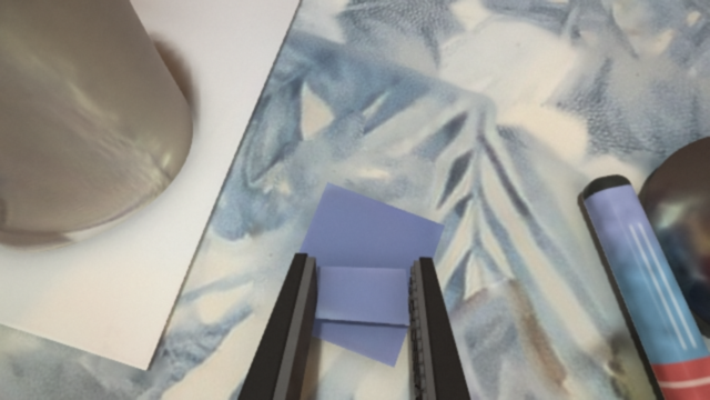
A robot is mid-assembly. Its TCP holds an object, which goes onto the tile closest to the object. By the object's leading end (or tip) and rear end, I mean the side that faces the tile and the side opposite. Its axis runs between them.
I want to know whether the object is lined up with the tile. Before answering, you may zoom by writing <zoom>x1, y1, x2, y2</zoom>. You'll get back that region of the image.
<zoom>170, 60, 480, 370</zoom>
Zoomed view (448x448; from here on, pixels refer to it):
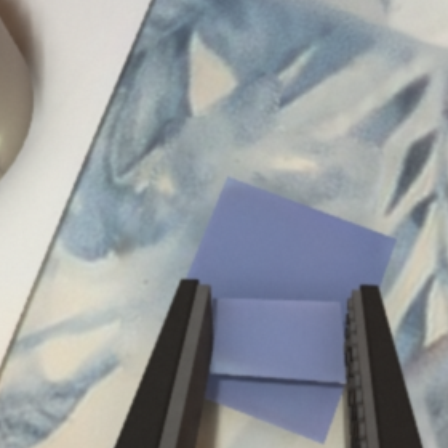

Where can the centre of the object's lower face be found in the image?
[279, 340]

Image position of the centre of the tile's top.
[275, 301]

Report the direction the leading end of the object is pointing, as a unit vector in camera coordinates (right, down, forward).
[0.04, 0.33, 0.94]

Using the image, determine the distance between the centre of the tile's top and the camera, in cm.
17.9 cm

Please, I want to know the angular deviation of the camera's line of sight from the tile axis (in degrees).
12 degrees

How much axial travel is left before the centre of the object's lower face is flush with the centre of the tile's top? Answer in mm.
Can't tell exactly from nearly end-on: about 0 to 17 mm. A look from the side would help.

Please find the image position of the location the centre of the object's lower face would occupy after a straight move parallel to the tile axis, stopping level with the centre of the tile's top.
[280, 345]

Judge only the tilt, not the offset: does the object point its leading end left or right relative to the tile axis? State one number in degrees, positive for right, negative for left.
0

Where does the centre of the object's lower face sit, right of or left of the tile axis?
Right

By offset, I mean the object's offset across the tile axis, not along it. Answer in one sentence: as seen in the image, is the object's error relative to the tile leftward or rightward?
Its error is rightward.

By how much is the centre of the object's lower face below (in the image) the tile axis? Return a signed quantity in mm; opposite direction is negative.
12.5

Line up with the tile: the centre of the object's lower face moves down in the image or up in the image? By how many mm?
Up, 12.5 mm

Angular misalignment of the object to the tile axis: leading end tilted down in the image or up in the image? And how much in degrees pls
Up, 1 degree
